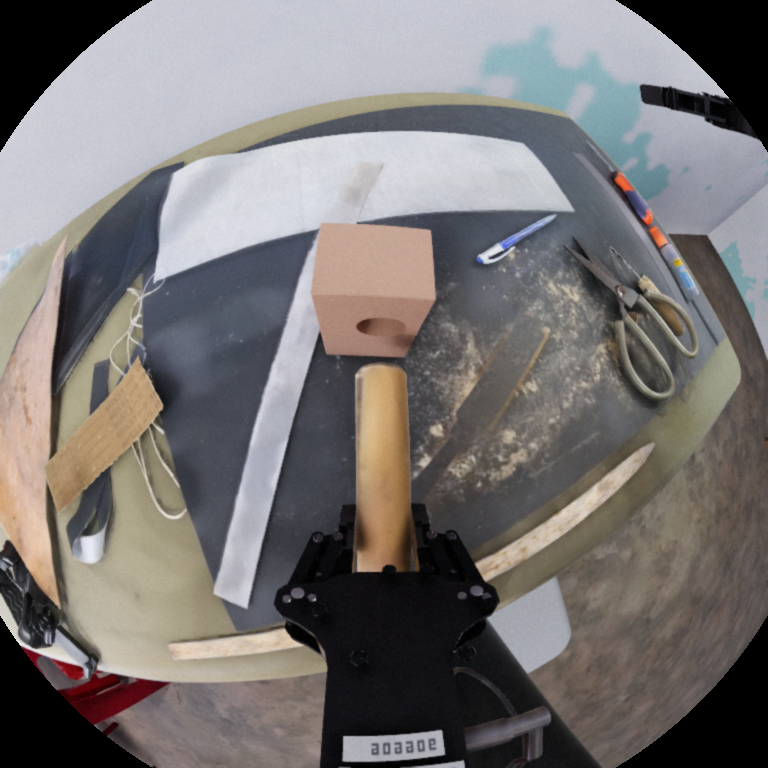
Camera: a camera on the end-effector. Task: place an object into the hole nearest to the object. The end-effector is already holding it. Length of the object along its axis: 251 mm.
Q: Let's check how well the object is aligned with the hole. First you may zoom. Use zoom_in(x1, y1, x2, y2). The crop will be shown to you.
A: zoom_in(190, 160, 560, 530)
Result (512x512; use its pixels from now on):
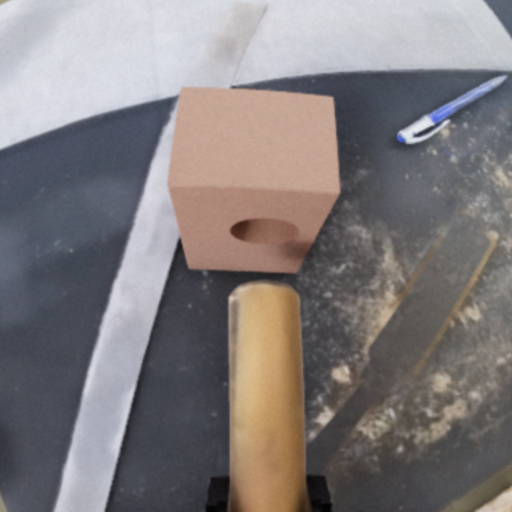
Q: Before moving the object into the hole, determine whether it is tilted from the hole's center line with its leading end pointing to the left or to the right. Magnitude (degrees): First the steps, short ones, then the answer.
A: Leading end at (264, 290)
50 mm back along its center line: (265, 400)
If it were straight, that would be at (262, 401)
The difference has a component of 3.0 px to the right
At about 2.34 px/mm, that's 3.0 / 2.34 = 1.3 mm
Its tail end leans asin(1.3 / 50) = 1° that way, so its leading end points to the left
So: left, 1°
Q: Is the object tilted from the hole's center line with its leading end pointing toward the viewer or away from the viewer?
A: away
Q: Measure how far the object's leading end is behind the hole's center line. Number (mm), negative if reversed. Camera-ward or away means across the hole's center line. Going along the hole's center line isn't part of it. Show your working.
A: Leading end at (264, 290), hole at (264, 232)
Gap along the axis ≈ 28.7 mm
Pushed straight in, it lands at (265, 231)
Its miss has a component of 0.1 px toward the viewer
Scale that way ≈ 0.81 px/mm
Offset = 0.1 / 0.81 = 0.1 mm
So: -0.1
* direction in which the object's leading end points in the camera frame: [-0.01, -0.94, 0.34]
